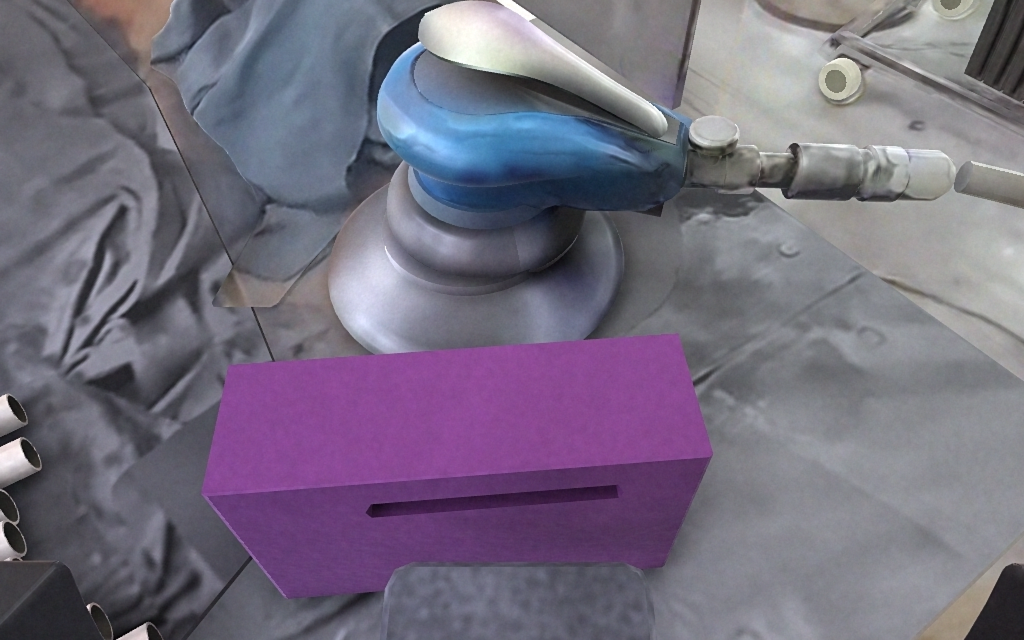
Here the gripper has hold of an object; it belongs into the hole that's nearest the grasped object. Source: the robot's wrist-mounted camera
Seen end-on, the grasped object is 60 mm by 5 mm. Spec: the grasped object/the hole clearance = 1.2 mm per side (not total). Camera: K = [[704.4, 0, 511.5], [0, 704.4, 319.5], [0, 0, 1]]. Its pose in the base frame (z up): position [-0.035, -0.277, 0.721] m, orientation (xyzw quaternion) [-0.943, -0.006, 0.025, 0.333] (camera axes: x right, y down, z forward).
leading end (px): [518, 561]
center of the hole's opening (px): [495, 501]
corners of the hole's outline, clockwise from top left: [362, 504], [625, 484], [621, 497], [367, 518]
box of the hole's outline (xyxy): [362, 484, 625, 518]
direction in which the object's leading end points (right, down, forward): [0.00, -0.81, 0.58]
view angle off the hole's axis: 65°
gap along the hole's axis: 0.0143 m
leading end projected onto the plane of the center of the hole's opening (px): [513, 503]
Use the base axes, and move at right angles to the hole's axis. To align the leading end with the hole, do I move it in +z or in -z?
+z
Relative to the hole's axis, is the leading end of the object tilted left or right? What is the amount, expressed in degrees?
5° right
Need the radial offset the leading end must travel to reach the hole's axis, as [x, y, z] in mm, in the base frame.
[-4.1, -0.4, 2.1]
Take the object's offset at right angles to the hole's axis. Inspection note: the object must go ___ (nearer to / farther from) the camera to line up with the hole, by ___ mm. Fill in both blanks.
Nearer to, 2.0 mm
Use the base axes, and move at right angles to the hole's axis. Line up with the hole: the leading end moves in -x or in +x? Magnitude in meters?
0.0041 m -x
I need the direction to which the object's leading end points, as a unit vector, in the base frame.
[-0.02, 1.00, 0.06]
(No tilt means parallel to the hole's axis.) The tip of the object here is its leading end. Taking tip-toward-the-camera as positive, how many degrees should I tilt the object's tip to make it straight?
-3 degrees
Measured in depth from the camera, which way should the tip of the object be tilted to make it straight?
Away from the camera
